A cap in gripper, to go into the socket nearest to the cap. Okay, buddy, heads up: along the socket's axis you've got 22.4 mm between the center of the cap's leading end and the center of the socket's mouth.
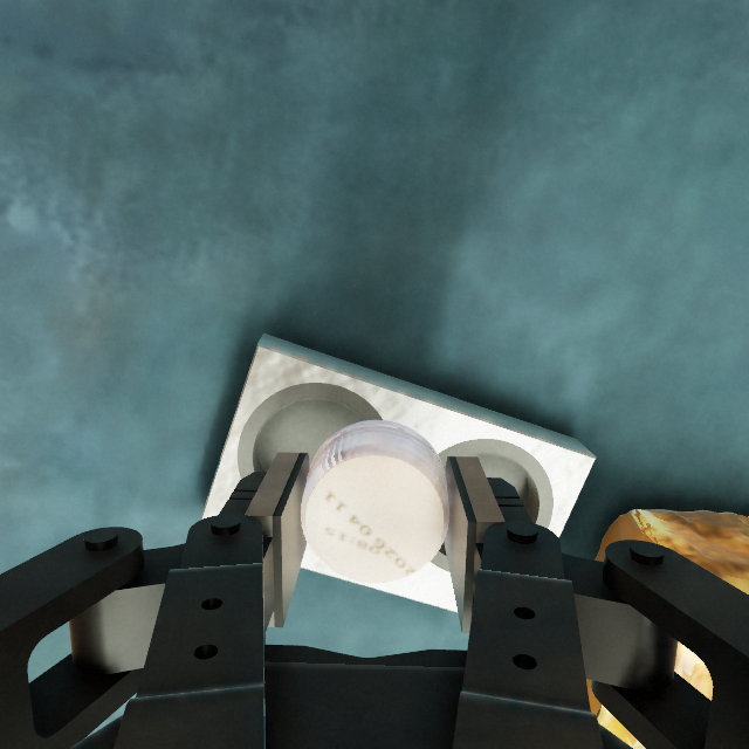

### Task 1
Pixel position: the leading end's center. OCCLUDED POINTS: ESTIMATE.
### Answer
(376, 486)

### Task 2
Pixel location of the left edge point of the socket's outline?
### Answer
(252, 461)

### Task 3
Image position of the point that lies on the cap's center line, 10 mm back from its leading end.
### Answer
(376, 503)

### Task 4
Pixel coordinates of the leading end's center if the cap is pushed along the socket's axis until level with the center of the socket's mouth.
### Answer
(371, 452)

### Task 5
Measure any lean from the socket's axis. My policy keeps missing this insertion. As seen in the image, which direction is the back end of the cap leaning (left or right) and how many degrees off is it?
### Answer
Left, 5 degrees

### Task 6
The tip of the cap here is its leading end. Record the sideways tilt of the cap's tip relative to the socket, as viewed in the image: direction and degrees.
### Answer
Right, 5°

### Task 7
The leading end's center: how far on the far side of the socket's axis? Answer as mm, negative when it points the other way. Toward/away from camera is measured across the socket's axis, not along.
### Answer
-0.6

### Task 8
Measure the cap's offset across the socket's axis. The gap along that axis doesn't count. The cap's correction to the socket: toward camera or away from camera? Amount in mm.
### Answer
Away from camera, 0.6 mm.
